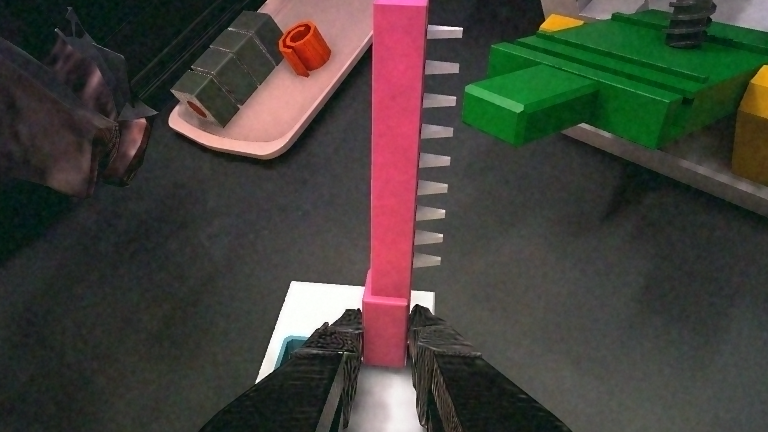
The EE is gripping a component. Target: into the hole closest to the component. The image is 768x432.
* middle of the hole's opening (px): x=308, y=364
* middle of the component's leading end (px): x=386, y=349
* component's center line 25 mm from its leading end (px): x=388, y=281
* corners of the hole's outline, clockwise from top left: x=288, y=338, x=341, y=343, x=330, y=392, x=272, y=387
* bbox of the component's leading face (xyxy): [361, 330, 408, 370]
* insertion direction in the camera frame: [-0.02, 0.83, 0.56]
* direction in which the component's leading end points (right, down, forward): [-0.02, 0.84, 0.54]
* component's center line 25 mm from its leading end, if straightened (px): x=388, y=282
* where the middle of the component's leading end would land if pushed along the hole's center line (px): x=385, y=354
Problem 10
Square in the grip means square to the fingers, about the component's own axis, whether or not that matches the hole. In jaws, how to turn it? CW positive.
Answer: -5°
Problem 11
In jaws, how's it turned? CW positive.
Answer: +5°
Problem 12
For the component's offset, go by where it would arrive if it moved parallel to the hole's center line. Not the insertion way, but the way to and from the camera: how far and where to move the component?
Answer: 2.3 mm closer to the camera
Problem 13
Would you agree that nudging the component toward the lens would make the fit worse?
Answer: No
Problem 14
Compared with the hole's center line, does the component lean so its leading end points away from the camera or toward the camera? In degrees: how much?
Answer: toward, 1°
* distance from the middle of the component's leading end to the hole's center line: 22.1 mm
